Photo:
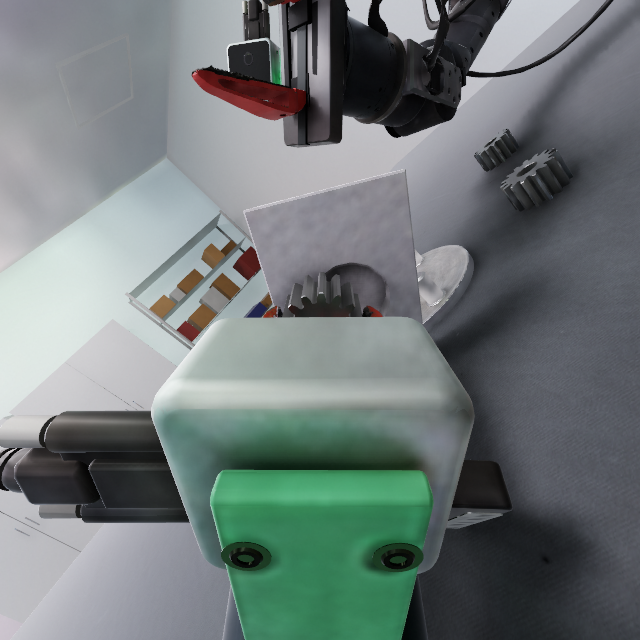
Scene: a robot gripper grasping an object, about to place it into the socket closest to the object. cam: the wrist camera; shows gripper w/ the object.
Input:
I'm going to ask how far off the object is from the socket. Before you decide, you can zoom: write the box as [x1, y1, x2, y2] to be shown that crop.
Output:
[200, 170, 460, 430]
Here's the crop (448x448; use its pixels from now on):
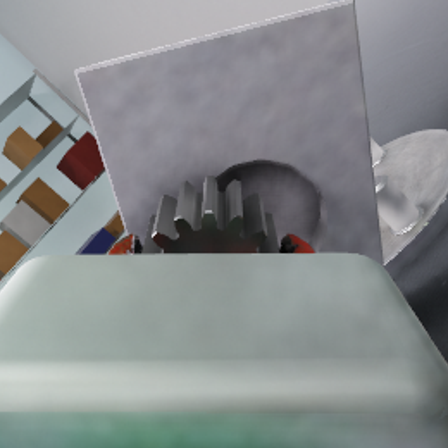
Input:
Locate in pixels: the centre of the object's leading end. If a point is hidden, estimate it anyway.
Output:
(211, 233)
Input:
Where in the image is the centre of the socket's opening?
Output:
(260, 225)
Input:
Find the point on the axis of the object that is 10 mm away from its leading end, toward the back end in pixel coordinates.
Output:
(211, 249)
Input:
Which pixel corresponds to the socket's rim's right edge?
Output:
(327, 223)
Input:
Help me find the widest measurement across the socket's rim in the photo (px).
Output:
134 px
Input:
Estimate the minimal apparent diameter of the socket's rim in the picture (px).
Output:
124 px
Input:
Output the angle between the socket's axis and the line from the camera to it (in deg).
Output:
21°
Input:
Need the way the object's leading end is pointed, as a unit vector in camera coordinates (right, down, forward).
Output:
[0.02, -0.53, 0.85]
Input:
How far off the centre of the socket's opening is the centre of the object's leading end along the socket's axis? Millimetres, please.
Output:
4.3 mm
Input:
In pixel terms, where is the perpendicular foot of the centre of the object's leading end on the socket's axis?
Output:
(260, 230)
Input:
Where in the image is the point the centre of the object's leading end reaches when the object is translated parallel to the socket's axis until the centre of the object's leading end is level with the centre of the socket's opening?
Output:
(212, 229)
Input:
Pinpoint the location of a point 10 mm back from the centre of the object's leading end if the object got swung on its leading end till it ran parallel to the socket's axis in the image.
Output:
(210, 245)
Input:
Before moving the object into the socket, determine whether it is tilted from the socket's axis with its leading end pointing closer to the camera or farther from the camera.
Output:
closer
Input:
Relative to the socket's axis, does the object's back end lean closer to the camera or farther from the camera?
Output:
farther
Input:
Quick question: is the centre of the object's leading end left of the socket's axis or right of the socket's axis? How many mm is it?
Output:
left, 16.4 mm
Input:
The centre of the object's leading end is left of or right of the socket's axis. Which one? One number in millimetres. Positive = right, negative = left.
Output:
-16.4
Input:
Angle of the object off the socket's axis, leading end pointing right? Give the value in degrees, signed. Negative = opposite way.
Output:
-1
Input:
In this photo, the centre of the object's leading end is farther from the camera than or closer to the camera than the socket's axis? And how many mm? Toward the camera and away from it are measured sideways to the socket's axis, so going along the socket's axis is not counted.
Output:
farther, 1.0 mm
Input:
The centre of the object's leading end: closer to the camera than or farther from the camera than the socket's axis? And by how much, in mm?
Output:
farther, 1.0 mm
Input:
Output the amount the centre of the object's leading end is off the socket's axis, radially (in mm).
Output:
16.4 mm
